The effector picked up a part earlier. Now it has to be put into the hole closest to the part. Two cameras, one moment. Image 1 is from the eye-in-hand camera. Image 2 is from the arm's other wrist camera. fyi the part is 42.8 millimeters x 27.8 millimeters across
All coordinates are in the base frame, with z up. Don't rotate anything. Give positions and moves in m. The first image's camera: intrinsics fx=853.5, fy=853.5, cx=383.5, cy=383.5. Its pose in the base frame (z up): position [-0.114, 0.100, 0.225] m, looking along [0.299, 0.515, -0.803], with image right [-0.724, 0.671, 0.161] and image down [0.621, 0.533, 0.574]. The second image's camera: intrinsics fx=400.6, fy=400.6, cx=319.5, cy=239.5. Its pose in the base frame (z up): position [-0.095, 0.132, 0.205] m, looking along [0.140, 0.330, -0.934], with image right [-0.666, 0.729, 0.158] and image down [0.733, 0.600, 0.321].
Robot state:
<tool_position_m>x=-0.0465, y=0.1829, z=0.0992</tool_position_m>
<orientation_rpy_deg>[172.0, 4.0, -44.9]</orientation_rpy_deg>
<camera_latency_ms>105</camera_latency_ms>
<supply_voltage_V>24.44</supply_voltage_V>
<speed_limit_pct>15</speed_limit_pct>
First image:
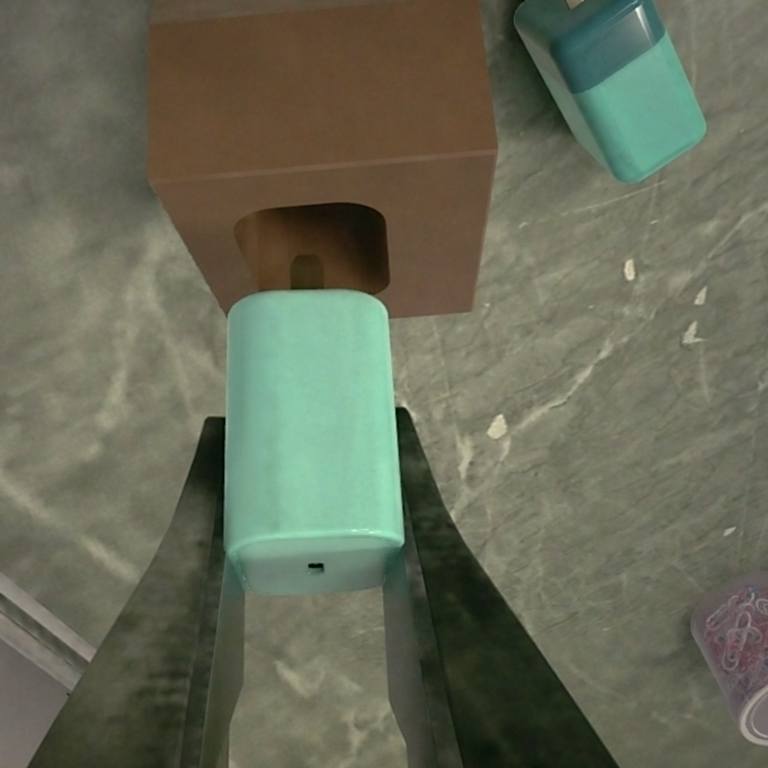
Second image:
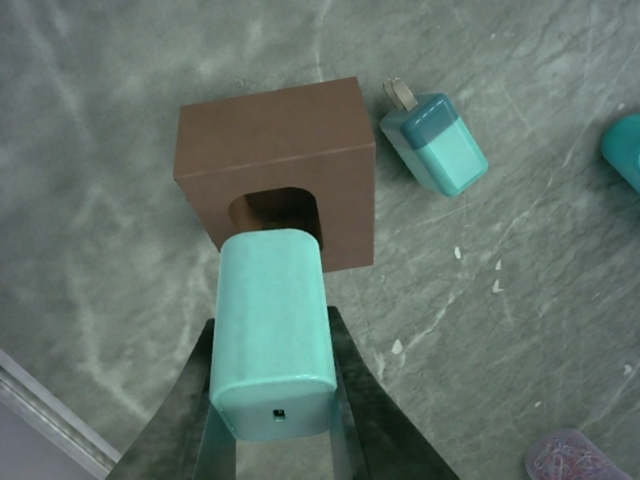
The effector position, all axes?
x=-0.0465, y=0.1829, z=0.0992

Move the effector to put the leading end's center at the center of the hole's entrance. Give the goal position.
x=-0.0482, y=0.1851, z=0.0924
